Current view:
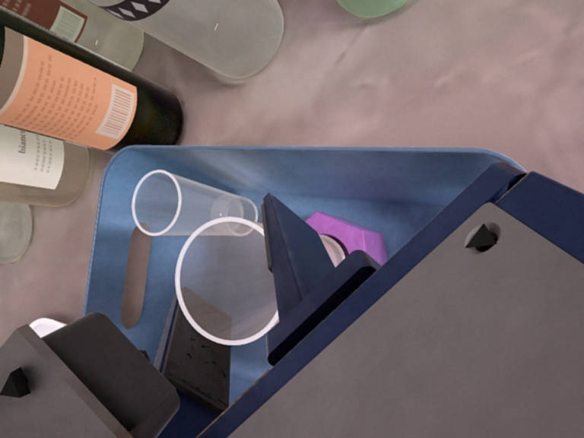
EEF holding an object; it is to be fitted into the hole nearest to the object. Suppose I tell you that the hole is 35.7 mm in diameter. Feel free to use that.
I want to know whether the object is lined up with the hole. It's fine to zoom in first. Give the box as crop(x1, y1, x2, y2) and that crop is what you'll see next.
crop(170, 158, 450, 438)
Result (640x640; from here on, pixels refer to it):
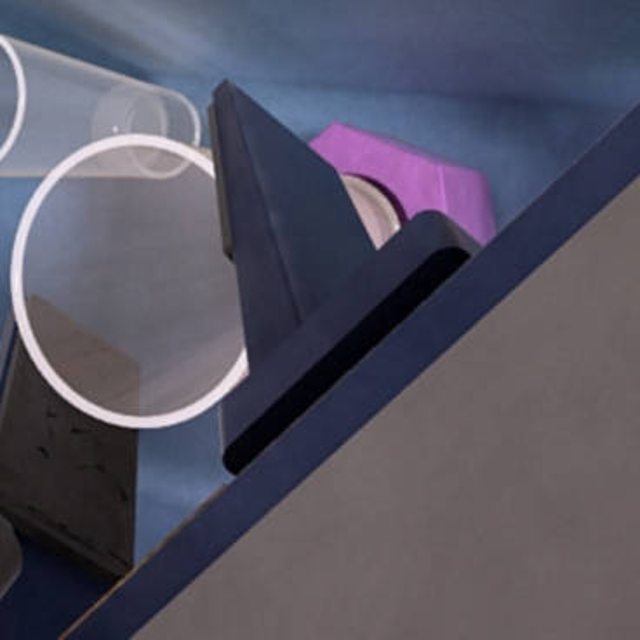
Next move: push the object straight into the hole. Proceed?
No. Tilt the object's tail end 3 deg toward the top of the picture and 7 deg further from the camera, pivoting on its leading end. Then slide it straight in.
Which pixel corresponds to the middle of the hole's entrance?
(346, 241)
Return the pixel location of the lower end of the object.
(338, 241)
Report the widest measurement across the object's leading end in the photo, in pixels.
134 px
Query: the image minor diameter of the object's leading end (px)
125 px
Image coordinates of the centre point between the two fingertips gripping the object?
(171, 242)
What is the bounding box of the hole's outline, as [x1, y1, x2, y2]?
[286, 173, 411, 310]
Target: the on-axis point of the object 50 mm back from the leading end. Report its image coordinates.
(264, 254)
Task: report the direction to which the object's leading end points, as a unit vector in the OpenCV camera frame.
[0.37, 0.04, 0.93]
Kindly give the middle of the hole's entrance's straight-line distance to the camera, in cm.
25.5 cm
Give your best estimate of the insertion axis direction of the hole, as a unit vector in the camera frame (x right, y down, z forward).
[0.47, 0.09, 0.88]
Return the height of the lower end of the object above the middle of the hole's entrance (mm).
4.8 mm
